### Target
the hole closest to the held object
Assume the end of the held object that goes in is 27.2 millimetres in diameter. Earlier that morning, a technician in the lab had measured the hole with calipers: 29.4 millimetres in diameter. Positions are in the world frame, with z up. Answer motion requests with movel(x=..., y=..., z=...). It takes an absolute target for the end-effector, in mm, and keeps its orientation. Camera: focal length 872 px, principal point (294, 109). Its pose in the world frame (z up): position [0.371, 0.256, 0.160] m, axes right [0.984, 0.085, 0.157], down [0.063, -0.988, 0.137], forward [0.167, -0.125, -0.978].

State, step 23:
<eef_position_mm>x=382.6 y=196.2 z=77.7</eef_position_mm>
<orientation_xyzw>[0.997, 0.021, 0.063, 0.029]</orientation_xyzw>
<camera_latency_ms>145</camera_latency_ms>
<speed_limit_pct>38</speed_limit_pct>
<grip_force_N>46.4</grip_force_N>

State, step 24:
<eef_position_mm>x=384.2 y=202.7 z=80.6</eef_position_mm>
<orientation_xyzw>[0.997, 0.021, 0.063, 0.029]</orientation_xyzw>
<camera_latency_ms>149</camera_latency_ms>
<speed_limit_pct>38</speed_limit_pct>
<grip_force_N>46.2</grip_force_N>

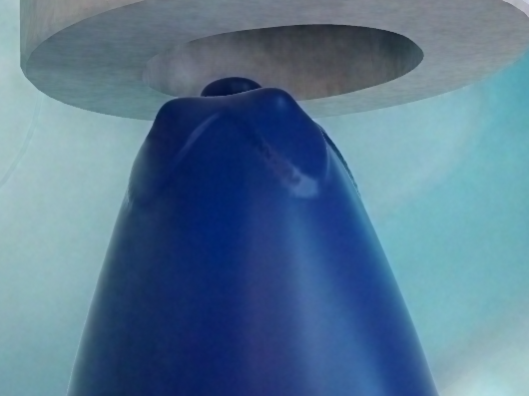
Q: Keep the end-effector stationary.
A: movel(x=384.2, y=202.7, z=80.6)
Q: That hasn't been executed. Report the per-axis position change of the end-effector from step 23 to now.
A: x=1.6 y=6.5 z=2.9
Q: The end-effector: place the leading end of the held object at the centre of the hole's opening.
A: movel(x=389.0, y=205.1, z=84.4)
